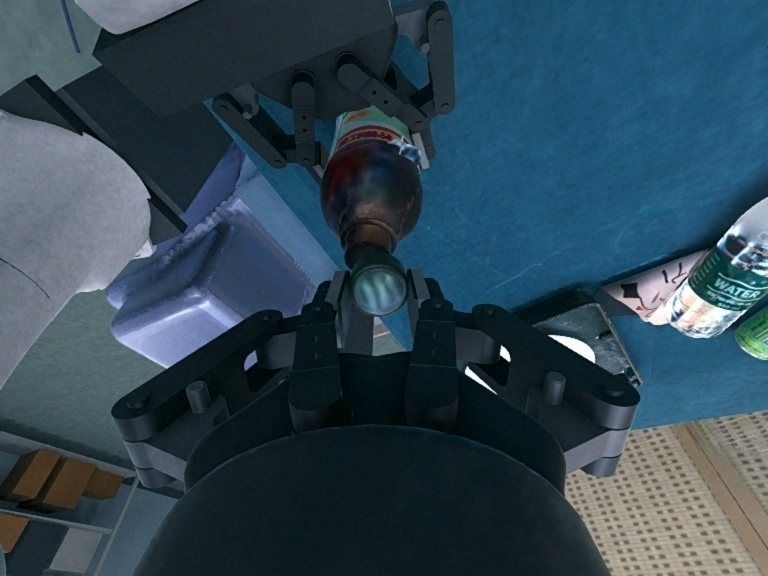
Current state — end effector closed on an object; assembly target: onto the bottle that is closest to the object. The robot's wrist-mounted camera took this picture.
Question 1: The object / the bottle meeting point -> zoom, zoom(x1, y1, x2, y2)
zoom(320, 190, 450, 320)
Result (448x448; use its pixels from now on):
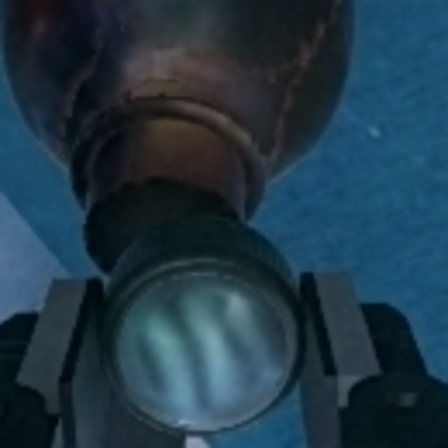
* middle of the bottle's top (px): [164, 238]
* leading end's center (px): [202, 304]
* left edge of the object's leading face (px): [106, 299]
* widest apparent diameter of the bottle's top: 162 px
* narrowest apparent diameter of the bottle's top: 120 px
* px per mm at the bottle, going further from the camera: 4.8
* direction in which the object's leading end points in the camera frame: [-0.01, -0.43, 0.90]
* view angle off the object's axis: 24.0°
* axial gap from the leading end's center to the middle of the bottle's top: 14 mm
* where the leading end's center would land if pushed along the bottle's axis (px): [204, 240]
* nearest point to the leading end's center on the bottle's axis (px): [160, 302]
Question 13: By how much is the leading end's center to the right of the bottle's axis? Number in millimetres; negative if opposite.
6
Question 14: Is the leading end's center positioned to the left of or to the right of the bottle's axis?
right
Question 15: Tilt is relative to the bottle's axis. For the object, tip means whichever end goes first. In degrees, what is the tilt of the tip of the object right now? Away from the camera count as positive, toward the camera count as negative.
+21.0°
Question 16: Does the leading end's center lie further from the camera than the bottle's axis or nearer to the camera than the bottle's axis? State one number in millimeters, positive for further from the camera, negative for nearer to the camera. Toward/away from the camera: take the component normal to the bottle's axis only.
0
